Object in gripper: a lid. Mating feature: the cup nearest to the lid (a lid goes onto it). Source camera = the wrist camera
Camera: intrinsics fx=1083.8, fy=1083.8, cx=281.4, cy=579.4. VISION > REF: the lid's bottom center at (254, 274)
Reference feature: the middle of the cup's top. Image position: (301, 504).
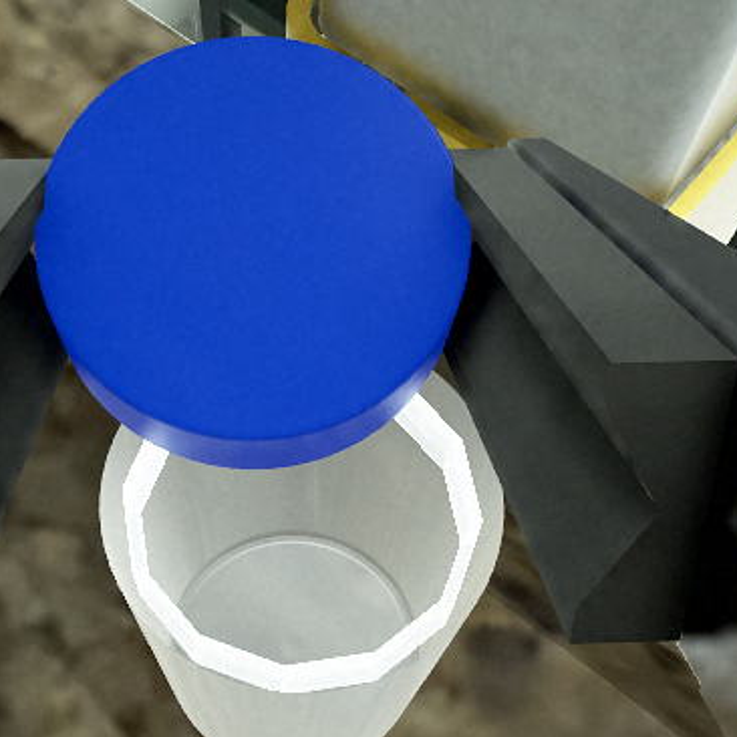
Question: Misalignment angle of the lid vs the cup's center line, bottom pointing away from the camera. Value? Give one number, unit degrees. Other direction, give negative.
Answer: +10

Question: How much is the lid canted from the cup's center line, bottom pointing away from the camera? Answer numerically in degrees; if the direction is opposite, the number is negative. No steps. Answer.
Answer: +10

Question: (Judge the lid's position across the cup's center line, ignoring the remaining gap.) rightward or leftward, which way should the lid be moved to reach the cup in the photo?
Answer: rightward

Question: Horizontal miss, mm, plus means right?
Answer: -5 mm

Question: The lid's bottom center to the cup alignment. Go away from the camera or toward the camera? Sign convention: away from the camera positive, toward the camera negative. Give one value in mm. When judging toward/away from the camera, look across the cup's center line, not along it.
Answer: -25

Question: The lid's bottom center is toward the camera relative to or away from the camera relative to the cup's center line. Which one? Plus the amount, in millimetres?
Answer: away, 25 mm

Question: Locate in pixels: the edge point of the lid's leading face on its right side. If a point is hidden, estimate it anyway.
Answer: (456, 276)

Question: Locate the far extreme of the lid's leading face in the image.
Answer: (256, 91)

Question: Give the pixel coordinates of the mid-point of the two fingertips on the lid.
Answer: (252, 241)

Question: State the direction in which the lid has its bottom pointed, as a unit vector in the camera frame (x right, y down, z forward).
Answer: [-0.01, 0.18, 0.98]

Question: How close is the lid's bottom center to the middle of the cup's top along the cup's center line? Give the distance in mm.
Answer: 6 mm

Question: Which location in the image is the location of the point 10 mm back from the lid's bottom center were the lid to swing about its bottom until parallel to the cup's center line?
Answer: (253, 214)

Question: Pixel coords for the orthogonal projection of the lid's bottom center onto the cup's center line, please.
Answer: (302, 478)

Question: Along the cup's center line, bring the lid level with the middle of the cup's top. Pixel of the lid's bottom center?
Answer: (255, 308)

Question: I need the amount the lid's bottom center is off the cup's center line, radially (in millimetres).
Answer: 26 mm
